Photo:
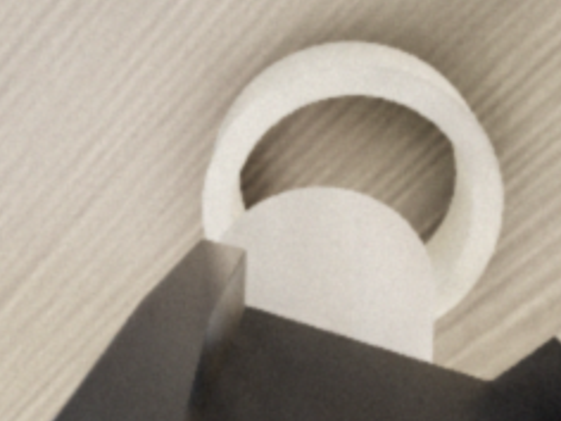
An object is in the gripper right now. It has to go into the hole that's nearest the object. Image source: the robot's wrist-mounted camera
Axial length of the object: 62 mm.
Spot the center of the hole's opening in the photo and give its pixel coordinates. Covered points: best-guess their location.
(352, 214)

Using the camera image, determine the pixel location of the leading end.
(318, 294)

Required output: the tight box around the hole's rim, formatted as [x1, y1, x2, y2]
[233, 95, 472, 321]

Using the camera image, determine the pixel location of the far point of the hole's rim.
(361, 321)

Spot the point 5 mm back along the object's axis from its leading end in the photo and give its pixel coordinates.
(320, 315)

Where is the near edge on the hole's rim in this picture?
(342, 95)

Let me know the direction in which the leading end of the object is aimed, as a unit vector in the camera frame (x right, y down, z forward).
[0.00, -0.39, 0.92]

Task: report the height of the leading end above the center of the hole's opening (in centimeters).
3.04 cm

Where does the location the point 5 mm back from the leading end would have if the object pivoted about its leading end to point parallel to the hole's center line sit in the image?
(319, 315)

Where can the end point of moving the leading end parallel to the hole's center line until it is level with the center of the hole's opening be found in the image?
(315, 197)

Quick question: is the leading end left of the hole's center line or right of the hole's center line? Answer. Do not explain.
Left

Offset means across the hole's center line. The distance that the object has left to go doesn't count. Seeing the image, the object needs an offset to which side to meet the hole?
The right

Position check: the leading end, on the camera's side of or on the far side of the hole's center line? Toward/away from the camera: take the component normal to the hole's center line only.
Camera's side

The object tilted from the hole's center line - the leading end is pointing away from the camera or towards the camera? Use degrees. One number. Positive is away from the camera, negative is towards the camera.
0.2
